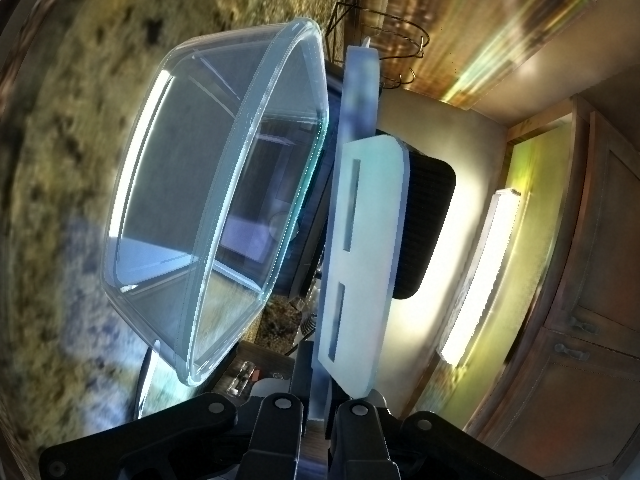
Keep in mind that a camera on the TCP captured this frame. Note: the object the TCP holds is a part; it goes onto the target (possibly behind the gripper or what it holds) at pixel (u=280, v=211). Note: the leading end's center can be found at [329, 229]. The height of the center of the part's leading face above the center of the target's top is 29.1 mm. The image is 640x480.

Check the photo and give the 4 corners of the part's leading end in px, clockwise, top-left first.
[350, 14], [341, 129], [321, 306], [301, 446]

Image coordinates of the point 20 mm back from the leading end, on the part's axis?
[361, 233]

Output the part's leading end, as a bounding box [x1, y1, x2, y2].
[301, 14, 350, 446]

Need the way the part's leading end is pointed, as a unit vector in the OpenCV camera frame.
[-0.99, -0.12, 0.04]

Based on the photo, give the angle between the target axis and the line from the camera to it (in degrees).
79 deg

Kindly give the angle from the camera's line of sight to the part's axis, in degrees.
90 deg

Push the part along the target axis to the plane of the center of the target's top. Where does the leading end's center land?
[284, 214]

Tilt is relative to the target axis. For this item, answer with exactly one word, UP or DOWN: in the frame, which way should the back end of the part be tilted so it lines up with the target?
DOWN

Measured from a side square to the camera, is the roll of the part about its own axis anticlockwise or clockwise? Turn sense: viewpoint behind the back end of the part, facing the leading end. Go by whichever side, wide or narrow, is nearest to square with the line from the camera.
Anticlockwise

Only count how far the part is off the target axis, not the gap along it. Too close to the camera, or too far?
Too far.

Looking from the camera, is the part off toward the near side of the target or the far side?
Far side

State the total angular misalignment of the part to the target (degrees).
13 deg
